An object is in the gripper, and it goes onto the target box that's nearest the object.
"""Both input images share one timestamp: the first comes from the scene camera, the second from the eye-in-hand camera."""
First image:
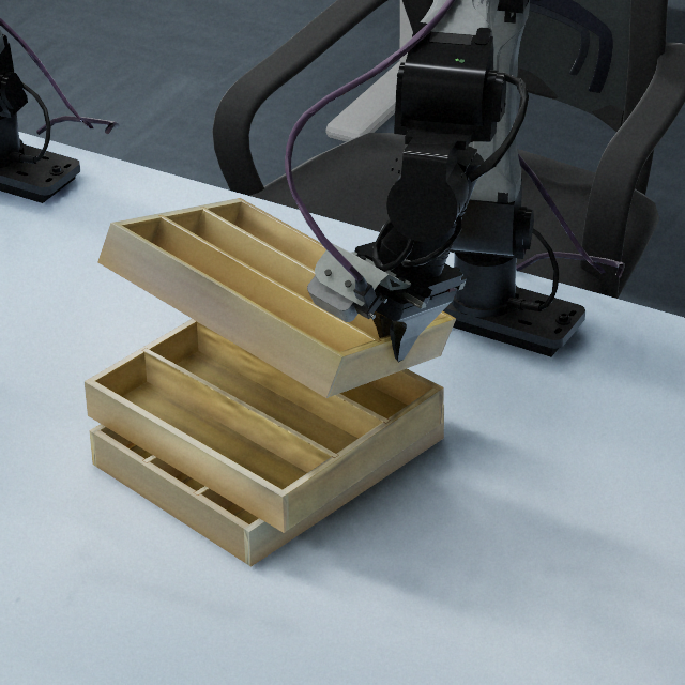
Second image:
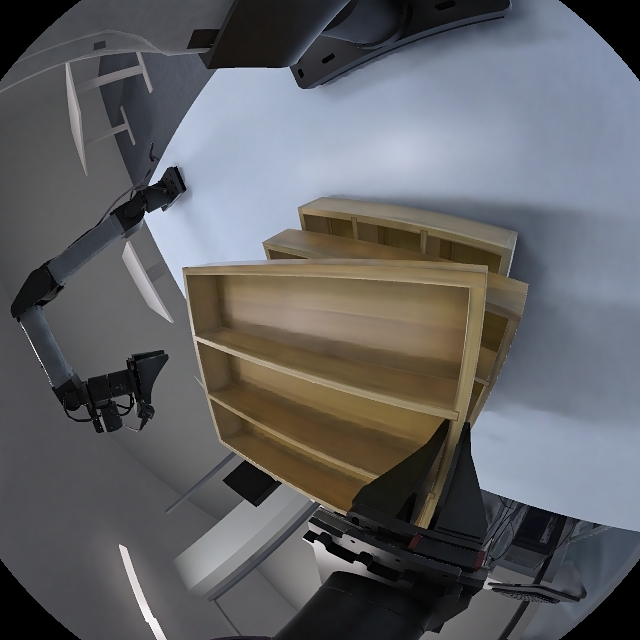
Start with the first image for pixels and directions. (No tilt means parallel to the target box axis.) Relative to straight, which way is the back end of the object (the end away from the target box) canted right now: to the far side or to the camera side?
Far side
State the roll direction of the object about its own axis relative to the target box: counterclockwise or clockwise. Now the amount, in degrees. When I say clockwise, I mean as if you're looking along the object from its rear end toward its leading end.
counterclockwise, 9°
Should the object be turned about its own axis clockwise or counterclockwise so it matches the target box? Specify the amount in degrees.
clockwise, 9°
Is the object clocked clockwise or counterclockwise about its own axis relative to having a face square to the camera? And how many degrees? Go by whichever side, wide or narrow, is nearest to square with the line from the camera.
clockwise, 26°
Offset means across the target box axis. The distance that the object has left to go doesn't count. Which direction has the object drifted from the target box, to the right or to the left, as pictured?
It has drifted to the right.
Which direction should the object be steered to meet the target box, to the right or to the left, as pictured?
It should be steered to the left.
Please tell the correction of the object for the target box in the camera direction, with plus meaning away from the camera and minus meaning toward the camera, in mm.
-20.0 mm
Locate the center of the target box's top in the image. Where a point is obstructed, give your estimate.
(263,384)
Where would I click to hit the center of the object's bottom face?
(273,310)
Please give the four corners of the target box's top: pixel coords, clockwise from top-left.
(83,381), (246,285), (444,387), (282,497)
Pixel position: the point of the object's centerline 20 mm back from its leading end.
(280,290)
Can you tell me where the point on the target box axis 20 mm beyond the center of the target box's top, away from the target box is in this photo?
(262,366)
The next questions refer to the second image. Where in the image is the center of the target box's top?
(366,356)
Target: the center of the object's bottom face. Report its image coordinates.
(314,384)
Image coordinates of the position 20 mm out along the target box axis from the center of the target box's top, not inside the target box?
(355,368)
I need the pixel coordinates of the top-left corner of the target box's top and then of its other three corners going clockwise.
(261,241), (523,313), (456,455), (302,370)
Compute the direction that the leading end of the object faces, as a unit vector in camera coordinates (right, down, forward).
[0.58, -0.26, 0.77]
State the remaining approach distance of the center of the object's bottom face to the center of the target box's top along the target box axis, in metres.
0.0670 m
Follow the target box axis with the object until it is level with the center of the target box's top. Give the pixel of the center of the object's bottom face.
(360,338)
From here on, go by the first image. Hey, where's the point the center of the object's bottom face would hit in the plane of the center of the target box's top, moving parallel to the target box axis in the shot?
(275,371)
